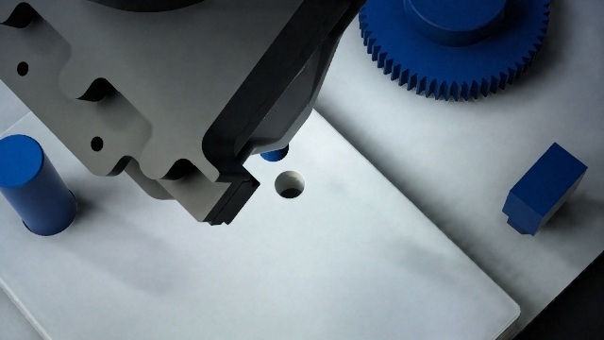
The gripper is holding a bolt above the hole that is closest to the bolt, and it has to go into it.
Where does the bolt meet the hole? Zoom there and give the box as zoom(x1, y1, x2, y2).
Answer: zoom(200, 80, 360, 240)
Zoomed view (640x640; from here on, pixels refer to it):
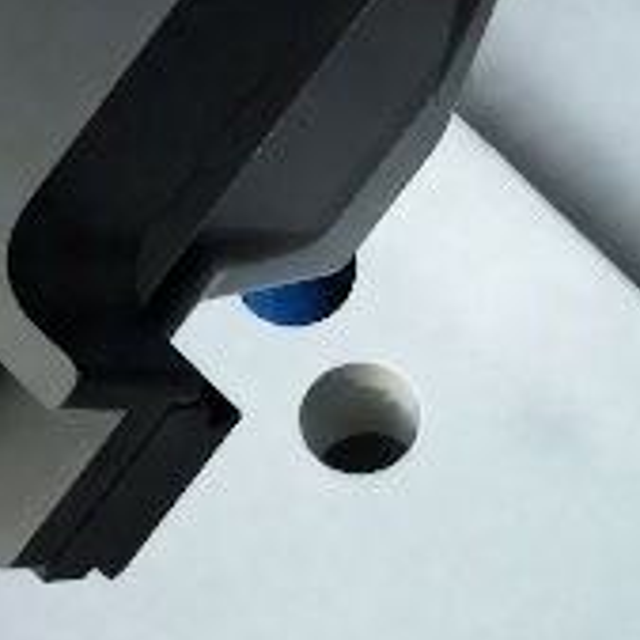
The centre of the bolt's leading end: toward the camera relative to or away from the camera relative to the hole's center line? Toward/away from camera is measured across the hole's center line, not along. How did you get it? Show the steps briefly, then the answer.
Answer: Bottom at (295, 272), hole at (360, 417)
Gap along the axis ≈ 33.9 mm
Pushed straight in, it lands at (322, 460)
Its miss has a component of 37.9 px toward the camera
Scale that way ≈ 12.28 px/mm
Offset = 37.9 / 12.28 = 3.1 mm
Answer: Toward
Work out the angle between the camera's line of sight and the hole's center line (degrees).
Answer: 23
